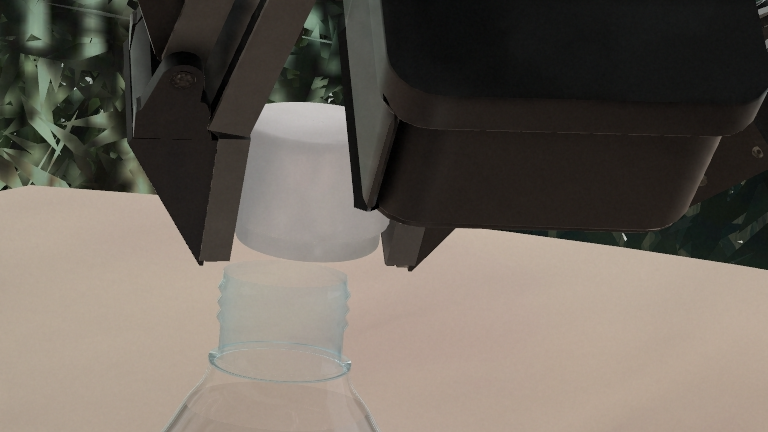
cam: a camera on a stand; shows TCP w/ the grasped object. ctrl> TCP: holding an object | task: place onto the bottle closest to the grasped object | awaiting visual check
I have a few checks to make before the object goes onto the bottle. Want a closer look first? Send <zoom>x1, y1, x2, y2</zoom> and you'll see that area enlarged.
<zoom>180, 40, 500, 360</zoom>
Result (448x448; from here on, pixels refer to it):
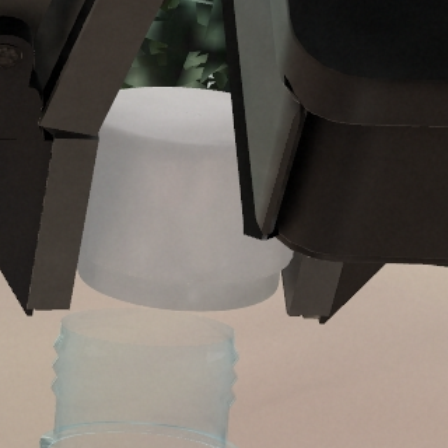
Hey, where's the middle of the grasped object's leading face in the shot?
x=177, y=278
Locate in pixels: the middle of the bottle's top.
x=146, y=341
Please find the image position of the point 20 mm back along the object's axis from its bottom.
x=189, y=145
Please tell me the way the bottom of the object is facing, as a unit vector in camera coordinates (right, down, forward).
[-0.09, 0.95, 0.31]
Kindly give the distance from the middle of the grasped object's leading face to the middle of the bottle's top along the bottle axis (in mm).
9.4 mm
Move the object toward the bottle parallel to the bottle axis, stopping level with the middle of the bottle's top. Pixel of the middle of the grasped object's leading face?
x=173, y=342
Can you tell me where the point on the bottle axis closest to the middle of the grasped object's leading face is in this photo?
x=150, y=277
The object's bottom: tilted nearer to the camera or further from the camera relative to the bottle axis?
Further
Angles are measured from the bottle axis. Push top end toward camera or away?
away
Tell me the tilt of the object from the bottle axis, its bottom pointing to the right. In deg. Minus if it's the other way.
-1
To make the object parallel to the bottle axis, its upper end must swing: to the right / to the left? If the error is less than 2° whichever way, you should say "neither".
neither
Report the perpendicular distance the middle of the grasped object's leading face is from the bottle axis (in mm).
3.9 mm
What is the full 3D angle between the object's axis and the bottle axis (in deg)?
8°
